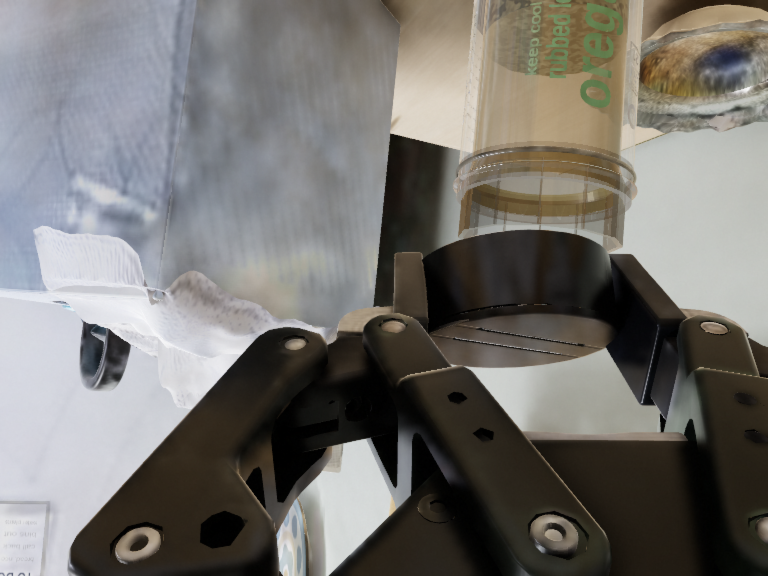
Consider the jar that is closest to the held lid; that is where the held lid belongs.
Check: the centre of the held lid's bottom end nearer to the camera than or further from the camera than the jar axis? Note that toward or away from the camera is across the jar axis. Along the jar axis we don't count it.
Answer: Nearer
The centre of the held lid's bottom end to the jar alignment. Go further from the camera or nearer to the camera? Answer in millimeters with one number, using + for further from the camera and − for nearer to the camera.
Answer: 9.0
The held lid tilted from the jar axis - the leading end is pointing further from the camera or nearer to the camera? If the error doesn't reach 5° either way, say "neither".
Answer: Further
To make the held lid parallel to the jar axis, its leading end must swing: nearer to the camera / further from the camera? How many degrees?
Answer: Nearer, 13°
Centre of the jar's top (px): (537, 242)
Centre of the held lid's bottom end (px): (509, 271)
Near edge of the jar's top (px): (541, 223)
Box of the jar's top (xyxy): [458, 224, 622, 258]
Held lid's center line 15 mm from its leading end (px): (513, 326)
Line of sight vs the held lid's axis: 68°
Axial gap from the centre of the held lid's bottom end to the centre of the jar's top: 10.1 mm
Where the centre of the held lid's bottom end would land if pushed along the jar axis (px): (512, 233)
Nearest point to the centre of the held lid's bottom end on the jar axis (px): (534, 278)
